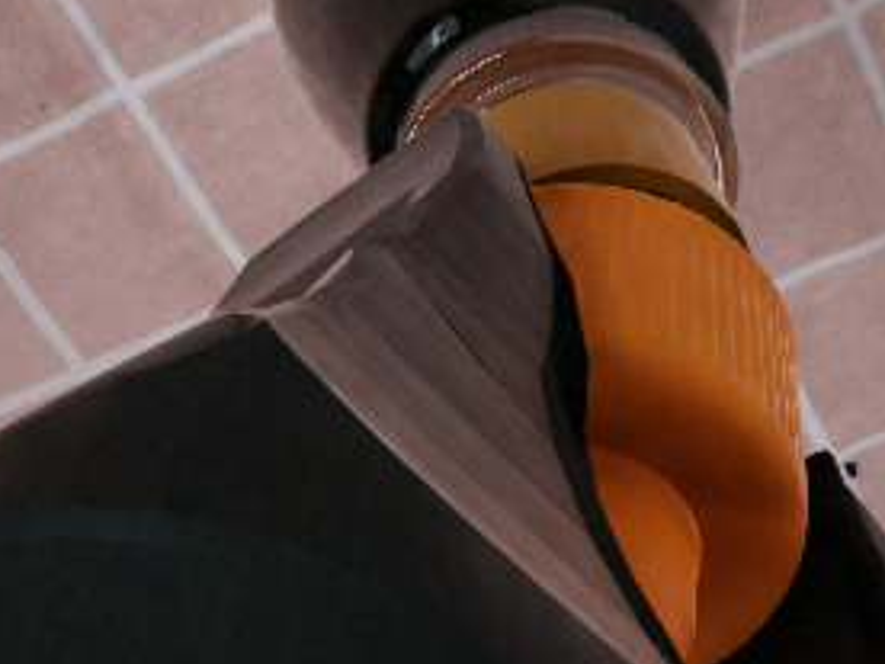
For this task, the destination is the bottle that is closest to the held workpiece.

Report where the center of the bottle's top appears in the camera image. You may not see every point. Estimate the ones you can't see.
[597, 304]

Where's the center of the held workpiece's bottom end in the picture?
[577, 371]

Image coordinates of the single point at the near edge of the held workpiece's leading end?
[532, 183]

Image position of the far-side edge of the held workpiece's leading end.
[617, 535]

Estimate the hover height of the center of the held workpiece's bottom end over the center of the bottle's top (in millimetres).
12.3

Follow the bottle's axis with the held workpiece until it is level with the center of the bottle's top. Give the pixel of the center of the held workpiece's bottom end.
[556, 281]

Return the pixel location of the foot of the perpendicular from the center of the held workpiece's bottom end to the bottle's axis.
[621, 395]

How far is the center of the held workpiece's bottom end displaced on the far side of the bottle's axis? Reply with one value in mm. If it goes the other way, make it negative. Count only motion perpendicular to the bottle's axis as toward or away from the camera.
-3.1

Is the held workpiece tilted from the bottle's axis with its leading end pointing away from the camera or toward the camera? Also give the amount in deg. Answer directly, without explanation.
3° away

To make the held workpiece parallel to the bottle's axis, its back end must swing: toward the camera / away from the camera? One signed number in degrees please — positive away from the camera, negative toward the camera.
+3

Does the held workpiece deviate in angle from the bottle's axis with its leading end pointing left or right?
right

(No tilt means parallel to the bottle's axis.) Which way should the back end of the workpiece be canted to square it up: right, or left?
It should be canted right.

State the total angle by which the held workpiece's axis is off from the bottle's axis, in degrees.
10
